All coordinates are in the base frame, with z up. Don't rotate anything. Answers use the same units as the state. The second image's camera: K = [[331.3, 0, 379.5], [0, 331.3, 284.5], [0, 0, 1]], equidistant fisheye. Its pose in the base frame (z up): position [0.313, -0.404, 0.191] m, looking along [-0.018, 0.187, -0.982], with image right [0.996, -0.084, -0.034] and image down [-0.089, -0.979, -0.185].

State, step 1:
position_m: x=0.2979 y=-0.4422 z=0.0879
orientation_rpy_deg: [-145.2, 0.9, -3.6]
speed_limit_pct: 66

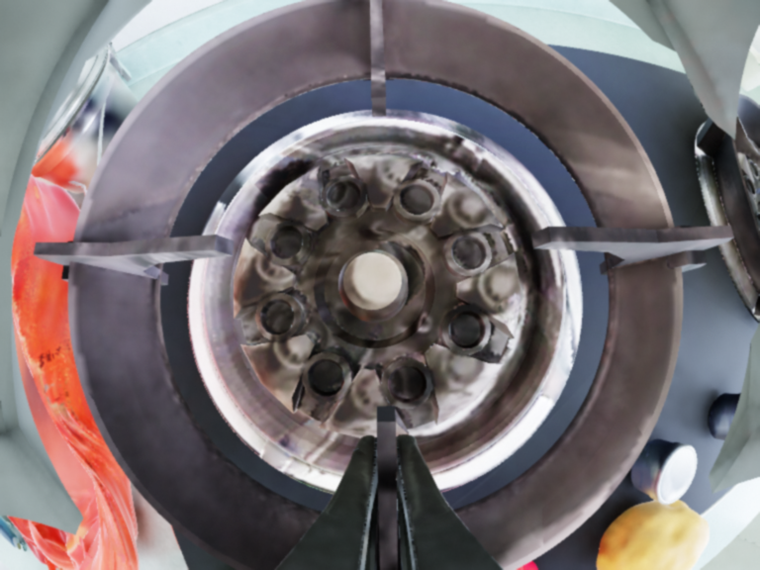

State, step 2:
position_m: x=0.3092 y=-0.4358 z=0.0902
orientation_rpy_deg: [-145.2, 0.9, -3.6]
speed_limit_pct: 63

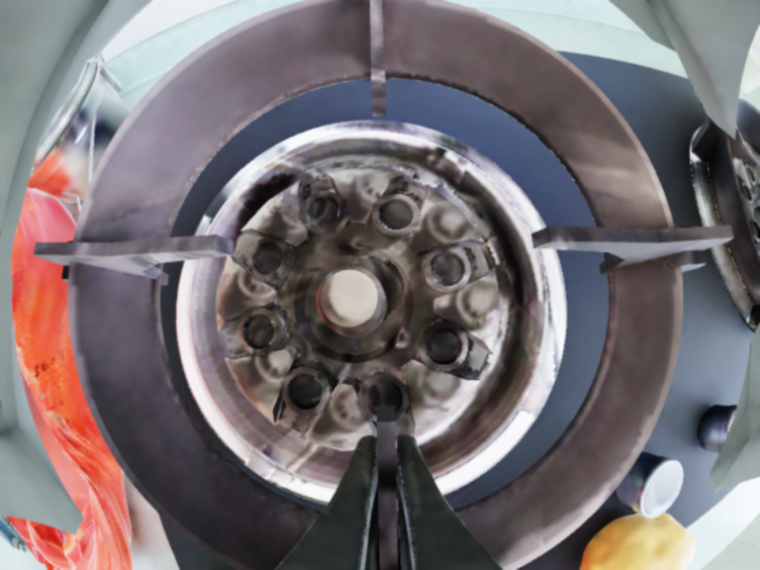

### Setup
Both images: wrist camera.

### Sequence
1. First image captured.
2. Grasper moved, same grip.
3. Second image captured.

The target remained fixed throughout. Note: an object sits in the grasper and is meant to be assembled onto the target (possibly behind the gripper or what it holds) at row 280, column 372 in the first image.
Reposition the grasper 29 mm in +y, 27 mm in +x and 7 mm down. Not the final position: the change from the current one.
x=0.0270 y=0.0290 z=-0.0070
